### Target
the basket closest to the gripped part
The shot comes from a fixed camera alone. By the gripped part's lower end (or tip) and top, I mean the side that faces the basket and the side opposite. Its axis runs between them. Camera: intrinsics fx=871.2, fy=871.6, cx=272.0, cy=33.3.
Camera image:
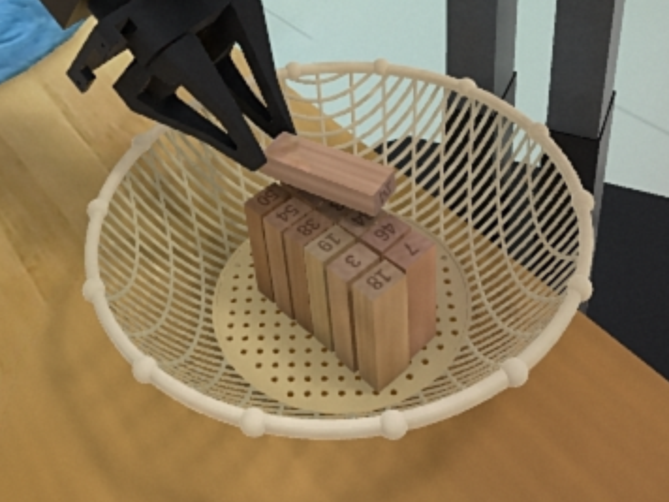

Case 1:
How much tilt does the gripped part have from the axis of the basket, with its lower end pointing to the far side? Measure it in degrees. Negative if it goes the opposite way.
-1

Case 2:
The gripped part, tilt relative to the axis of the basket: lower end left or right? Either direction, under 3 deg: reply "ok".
ok

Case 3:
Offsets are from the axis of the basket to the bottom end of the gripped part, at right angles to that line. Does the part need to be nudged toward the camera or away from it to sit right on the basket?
Toward it

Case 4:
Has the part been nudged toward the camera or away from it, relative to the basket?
Away from it

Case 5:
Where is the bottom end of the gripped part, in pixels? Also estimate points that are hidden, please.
[328, 182]

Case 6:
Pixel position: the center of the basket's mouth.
[330, 201]

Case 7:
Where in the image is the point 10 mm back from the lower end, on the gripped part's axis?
[326, 167]

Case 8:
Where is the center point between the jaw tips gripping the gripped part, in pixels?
[275, 154]

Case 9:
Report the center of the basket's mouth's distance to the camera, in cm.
44.1 cm

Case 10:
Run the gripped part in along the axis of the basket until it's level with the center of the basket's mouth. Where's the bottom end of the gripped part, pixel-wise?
[328, 186]
